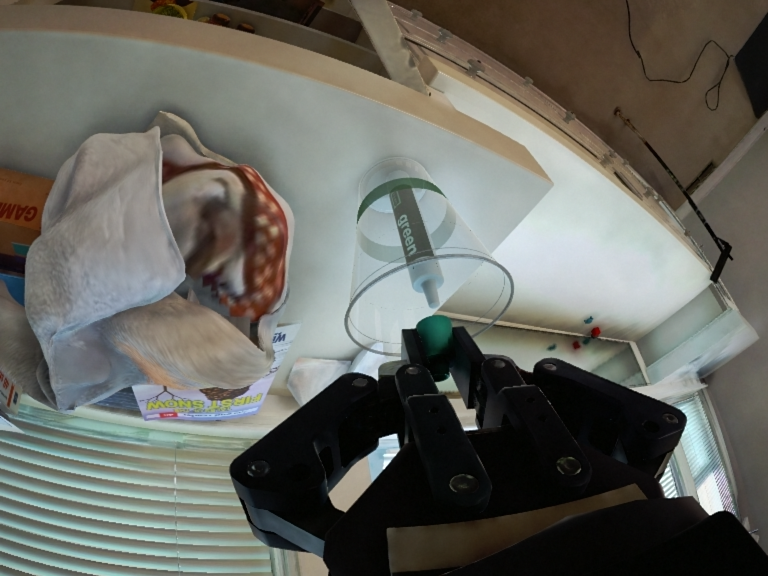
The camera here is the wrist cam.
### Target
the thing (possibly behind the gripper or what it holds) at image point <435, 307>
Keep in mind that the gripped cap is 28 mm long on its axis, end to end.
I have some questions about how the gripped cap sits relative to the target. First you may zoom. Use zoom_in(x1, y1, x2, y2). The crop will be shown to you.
zoom_in(380, 270, 510, 400)
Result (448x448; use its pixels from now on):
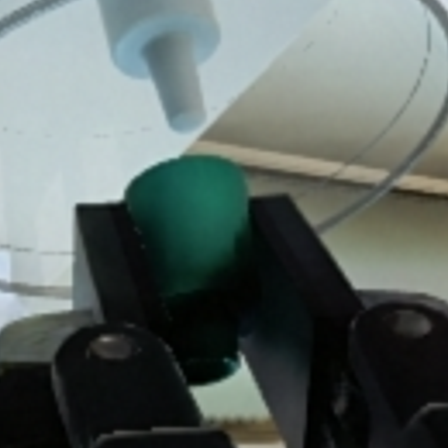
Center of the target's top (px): (190, 129)
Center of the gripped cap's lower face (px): (183, 186)
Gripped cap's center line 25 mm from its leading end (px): (199, 354)
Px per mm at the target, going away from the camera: 3.5
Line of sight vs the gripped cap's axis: 59°
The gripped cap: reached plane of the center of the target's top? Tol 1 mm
No
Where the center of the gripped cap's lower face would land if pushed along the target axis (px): (159, 99)
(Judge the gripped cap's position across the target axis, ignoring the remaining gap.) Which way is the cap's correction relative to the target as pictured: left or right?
Right
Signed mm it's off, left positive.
3.2 mm
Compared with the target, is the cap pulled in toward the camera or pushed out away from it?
Pulled in
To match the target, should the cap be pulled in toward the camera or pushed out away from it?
Pushed out
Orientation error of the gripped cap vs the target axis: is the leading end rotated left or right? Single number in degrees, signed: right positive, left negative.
8
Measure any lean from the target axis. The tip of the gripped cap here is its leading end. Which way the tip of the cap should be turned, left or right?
It should be turned to the left.
